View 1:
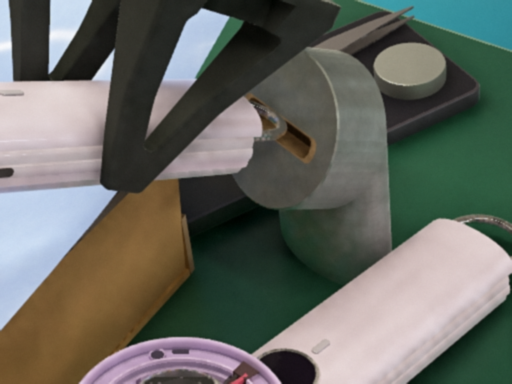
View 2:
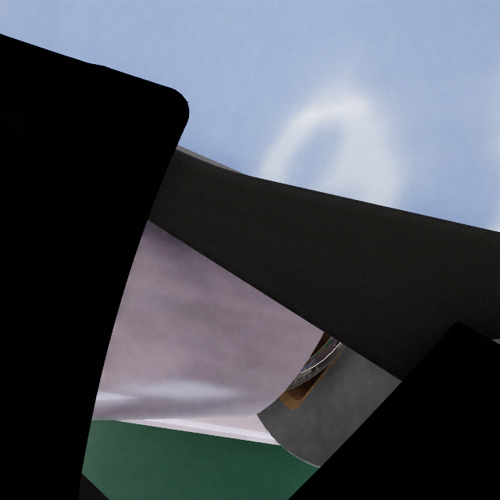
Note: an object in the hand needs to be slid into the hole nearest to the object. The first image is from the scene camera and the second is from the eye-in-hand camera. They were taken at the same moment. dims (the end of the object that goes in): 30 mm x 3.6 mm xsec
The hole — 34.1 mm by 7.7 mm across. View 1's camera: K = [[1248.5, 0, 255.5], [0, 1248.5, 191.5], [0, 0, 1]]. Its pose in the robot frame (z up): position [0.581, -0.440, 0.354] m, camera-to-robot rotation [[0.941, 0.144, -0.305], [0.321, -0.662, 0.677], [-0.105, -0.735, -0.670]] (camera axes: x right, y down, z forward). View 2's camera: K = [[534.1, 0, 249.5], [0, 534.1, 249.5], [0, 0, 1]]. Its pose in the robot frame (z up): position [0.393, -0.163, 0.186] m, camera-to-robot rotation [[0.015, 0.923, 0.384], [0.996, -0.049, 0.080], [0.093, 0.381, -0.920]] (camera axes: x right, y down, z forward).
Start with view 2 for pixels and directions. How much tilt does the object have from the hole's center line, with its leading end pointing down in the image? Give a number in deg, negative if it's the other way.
0

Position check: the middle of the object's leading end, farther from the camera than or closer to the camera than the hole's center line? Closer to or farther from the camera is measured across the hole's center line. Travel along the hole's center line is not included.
closer

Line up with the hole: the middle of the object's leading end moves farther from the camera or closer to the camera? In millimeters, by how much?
farther, 4 mm

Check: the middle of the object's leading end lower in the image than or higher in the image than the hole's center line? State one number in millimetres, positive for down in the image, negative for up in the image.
0

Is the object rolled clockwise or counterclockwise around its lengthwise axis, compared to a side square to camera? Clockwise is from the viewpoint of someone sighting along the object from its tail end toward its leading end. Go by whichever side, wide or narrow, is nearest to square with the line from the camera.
clockwise

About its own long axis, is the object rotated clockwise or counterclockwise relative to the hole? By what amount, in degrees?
counterclockwise, 2°

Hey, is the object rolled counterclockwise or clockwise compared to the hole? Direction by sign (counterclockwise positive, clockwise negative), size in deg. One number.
2

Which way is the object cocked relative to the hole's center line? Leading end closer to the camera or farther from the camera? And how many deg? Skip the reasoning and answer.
closer, 4°

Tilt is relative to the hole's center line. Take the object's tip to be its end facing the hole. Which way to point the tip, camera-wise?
Away from the camera.
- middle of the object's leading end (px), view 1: (275, 115)
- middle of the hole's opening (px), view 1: (277, 127)
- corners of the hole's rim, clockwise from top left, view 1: (250, 95), (313, 140), (305, 161), (243, 115)
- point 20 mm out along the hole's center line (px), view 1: (233, 125)
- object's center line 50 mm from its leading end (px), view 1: (161, 120)
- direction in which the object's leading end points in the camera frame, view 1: [0.72, -0.08, 0.69]
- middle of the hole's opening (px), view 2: (330, 337)
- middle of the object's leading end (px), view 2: (344, 340)
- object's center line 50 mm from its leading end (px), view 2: (151, 313)
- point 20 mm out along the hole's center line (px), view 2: (273, 329)
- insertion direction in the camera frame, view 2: [0.66, 0.19, 0.73]
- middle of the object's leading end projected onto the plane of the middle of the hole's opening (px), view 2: (345, 340)
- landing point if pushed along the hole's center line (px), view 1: (276, 115)
